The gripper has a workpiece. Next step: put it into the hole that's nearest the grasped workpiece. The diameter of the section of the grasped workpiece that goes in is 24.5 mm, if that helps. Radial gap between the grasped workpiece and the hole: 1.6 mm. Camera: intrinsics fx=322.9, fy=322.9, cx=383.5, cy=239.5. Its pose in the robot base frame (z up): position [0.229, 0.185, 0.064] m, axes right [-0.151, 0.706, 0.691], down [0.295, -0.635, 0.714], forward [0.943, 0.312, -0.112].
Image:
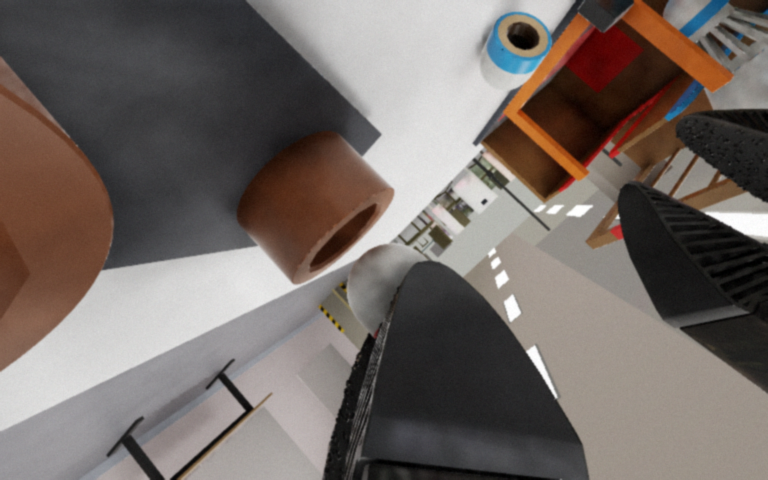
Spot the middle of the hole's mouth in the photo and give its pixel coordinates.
(346, 238)

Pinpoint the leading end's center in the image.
(361, 257)

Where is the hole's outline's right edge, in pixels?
(381, 205)

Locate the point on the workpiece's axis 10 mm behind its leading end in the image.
(384, 280)

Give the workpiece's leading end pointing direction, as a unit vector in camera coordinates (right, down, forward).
[-0.70, -0.67, 0.27]

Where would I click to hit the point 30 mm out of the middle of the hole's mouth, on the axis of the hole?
(414, 309)

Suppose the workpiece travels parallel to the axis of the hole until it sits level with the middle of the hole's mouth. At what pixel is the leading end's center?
(344, 239)

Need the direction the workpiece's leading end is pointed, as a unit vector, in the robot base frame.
[0.16, 0.02, -0.99]

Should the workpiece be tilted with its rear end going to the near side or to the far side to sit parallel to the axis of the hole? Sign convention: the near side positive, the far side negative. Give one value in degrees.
-9

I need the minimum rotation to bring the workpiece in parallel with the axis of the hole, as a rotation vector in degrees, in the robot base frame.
[-1, 9, 0]

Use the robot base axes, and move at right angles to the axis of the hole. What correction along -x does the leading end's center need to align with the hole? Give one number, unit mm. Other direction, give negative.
+0.1

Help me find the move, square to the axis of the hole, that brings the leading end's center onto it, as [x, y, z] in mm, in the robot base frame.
[-0.1, 0.8, 0.0]
